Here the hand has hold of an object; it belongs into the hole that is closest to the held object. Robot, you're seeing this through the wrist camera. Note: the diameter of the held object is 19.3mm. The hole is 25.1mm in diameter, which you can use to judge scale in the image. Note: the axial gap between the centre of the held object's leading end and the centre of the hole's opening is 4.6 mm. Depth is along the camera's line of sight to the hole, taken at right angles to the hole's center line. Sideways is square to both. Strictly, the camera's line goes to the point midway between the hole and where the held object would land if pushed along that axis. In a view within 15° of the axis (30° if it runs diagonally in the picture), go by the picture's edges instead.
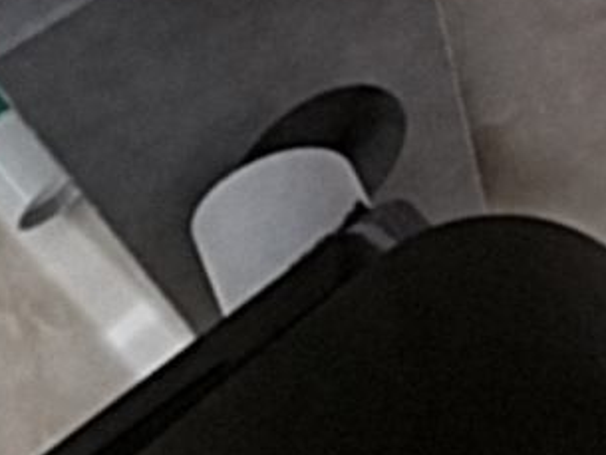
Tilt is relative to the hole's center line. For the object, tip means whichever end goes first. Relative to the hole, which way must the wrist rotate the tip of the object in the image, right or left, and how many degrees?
Left, 10.7 degrees

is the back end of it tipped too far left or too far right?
left

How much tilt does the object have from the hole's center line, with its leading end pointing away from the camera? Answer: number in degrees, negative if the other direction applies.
-3.7

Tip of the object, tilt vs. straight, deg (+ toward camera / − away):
3.7°

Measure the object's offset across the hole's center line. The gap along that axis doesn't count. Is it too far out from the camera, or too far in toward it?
Too far in toward the camera, 6.5 mm.

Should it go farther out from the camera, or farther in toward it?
Farther out from the camera, 6.5 mm.

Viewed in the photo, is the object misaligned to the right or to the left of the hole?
Left

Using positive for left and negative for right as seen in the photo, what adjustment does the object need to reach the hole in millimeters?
-6.9 mm
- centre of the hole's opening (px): (321, 168)
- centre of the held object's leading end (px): (274, 204)
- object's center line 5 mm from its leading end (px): (290, 240)
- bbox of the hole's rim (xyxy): [229, 83, 406, 245]
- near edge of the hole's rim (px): (282, 115)
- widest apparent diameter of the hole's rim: 208 px
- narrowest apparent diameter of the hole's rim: 120 px
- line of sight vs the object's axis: 59.3°
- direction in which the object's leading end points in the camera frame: [-0.38, -0.73, 0.57]
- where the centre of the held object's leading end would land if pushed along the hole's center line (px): (254, 178)
